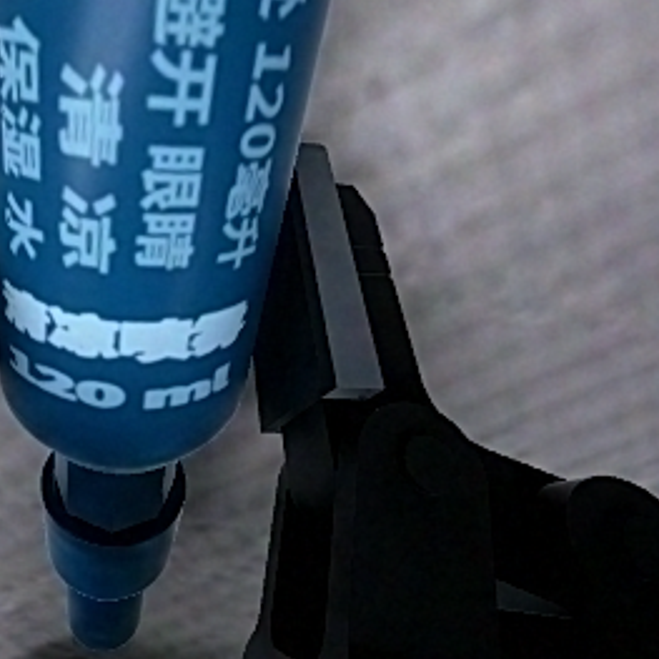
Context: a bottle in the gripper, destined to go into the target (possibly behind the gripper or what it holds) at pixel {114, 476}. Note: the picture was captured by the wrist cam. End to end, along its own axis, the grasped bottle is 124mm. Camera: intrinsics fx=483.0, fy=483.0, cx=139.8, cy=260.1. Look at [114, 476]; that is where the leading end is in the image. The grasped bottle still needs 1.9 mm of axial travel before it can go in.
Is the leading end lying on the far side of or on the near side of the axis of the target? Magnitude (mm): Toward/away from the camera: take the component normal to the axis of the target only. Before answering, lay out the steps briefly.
Leading end at [114, 476], target at [114, 476]
Gap along the axis ≈ 1.9 mm
Pushed straight in, it lands at [114, 483]
Its miss has a component of 7.5 px to the near side
Scale that way ≈ 4.46 px/mm
Offset = 7.5 / 4.46 = 1.7 mm
Answer: 1.7 mm to the near side
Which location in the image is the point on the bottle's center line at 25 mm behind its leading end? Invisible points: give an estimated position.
[122, 372]
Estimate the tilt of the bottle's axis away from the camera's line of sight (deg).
39
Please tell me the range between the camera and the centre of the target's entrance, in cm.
10.2 cm
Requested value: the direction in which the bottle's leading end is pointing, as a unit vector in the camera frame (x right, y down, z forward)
[-0.07, 0.89, 0.45]
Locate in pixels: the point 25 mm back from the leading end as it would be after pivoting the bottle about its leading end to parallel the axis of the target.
[122, 371]
